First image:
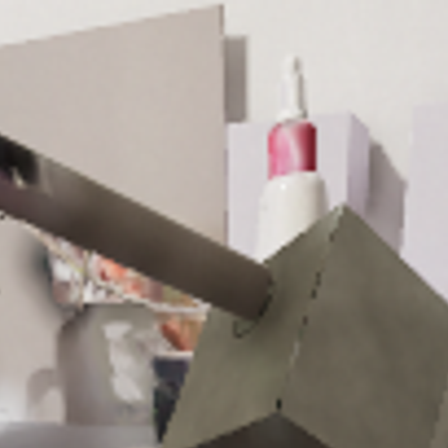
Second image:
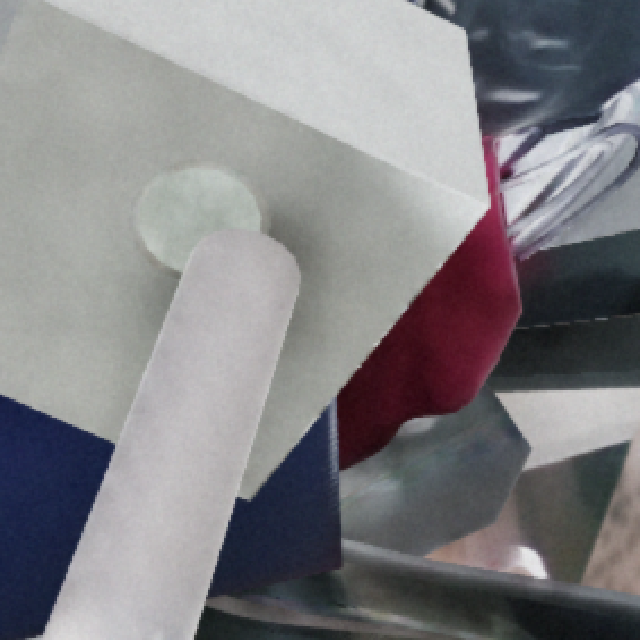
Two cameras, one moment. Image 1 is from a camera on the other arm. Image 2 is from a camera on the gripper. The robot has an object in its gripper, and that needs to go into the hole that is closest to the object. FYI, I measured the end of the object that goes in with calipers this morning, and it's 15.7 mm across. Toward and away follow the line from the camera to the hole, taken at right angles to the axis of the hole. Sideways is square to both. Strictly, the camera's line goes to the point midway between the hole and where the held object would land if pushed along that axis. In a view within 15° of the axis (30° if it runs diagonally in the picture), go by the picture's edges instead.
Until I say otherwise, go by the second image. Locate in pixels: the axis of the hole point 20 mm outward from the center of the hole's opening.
[184, 306]
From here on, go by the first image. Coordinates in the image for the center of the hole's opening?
[252, 308]
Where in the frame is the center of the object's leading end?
[256, 293]
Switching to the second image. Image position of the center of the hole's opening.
[199, 223]
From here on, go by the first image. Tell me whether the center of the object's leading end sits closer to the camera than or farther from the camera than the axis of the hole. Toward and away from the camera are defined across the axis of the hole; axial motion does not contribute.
closer
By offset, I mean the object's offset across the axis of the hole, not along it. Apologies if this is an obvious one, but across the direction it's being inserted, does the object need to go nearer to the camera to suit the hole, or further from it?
further
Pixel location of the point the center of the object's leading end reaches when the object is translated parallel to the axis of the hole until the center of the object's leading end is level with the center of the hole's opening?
[267, 302]
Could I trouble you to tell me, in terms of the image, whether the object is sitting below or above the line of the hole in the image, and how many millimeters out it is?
Above, 3.8 mm
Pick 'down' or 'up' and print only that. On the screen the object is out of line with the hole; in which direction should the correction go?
down
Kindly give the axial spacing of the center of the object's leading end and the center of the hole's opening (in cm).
0.44 cm
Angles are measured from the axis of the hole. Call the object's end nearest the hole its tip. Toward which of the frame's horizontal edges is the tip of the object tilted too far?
Toward the top edge
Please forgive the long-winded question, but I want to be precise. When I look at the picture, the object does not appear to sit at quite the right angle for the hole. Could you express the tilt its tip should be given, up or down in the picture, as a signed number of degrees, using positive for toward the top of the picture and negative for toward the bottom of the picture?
-11.3°
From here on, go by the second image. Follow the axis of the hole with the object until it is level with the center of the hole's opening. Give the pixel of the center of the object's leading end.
[245, 256]
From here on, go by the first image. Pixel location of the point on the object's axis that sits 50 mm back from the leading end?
[94, 218]
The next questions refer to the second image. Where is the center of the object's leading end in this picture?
[243, 273]
